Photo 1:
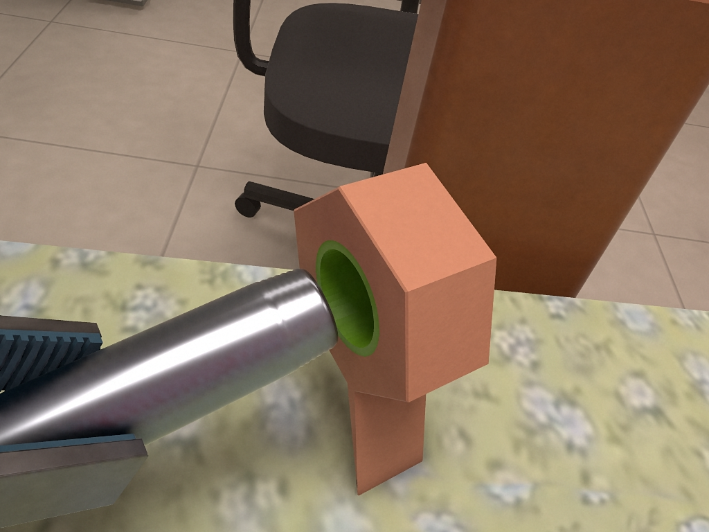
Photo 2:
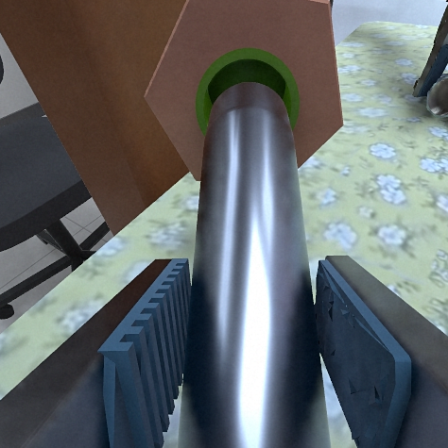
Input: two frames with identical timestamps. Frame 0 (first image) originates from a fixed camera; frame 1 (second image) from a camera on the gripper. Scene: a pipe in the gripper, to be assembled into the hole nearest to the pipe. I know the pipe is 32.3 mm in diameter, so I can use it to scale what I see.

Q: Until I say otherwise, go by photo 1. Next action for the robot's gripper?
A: Tilt the pipe's back end 4.7 degrees toward the top of the picture and 7.8 degrees nearer to the camera, pivoting on its leading end. Shift the pipe 1.7 mm further from the camera. Then guide it straight in.
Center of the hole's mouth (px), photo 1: (345, 298)
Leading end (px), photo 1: (318, 306)
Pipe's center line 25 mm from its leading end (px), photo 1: (250, 337)
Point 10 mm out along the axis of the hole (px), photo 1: (320, 308)
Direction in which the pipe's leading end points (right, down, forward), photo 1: [0.86, -0.39, 0.32]
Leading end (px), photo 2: (248, 120)
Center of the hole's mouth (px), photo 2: (247, 112)
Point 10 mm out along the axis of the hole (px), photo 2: (247, 123)
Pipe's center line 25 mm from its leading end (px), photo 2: (249, 166)
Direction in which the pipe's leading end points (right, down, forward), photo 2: [0.00, -0.90, 0.44]
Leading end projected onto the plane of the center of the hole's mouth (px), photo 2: (248, 107)
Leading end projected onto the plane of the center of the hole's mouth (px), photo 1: (346, 296)
